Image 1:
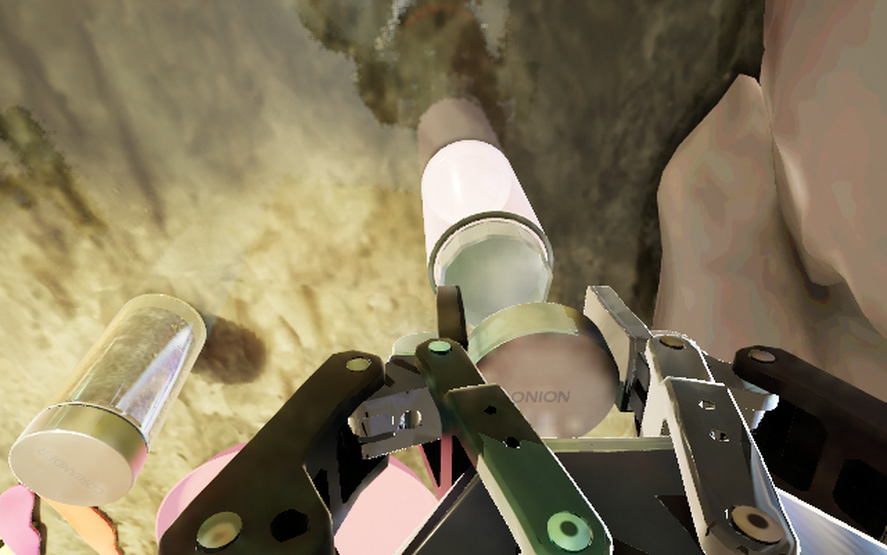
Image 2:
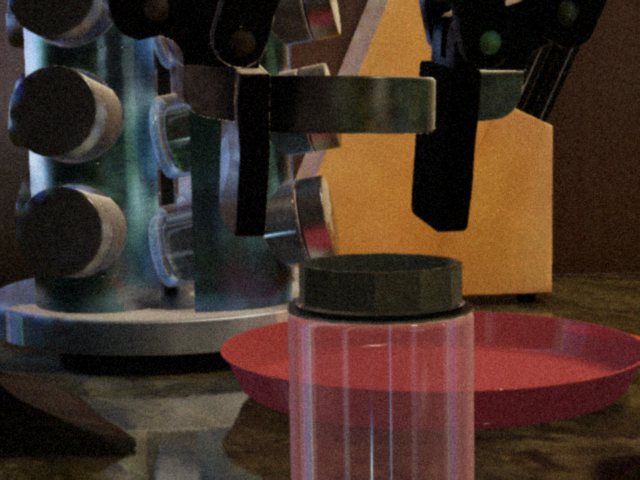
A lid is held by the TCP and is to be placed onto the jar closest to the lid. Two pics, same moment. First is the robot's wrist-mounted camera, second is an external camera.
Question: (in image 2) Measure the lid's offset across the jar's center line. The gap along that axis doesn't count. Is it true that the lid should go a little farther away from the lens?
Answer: No

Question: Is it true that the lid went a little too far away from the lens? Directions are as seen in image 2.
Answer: Yes

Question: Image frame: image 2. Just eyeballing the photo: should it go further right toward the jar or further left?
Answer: It should go further right.

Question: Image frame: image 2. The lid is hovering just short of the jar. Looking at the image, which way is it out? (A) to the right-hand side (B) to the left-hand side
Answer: B
